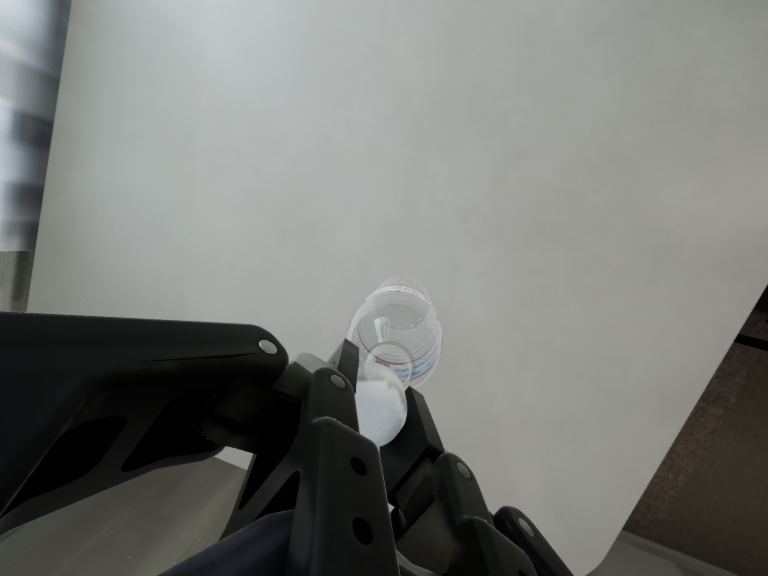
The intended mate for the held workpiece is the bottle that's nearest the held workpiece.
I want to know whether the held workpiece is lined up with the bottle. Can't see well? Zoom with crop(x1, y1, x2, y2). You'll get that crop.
crop(280, 310, 460, 490)
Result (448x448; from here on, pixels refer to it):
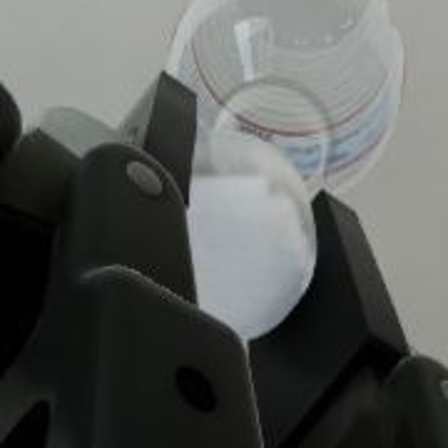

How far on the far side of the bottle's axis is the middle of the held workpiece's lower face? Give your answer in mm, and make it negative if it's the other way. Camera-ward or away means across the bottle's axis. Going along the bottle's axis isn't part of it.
-3

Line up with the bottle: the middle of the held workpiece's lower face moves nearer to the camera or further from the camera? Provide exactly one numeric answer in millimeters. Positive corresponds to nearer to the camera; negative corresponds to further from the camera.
-3

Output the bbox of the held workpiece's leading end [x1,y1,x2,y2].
[124, 128, 309, 302]

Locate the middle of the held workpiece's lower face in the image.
(217,217)

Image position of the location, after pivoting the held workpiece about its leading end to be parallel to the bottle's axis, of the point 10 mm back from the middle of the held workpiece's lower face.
(206,254)

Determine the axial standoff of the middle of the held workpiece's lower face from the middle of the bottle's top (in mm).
30 mm

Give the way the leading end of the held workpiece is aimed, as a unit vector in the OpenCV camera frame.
[-0.06, -0.14, 0.99]

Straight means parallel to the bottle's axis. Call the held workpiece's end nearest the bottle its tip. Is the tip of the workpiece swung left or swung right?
It's swung left.

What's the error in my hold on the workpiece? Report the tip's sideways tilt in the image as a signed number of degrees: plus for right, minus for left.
-9°

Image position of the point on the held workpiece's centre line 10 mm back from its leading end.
(218,254)

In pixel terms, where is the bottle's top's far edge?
(252,215)

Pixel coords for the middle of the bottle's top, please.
(266,162)
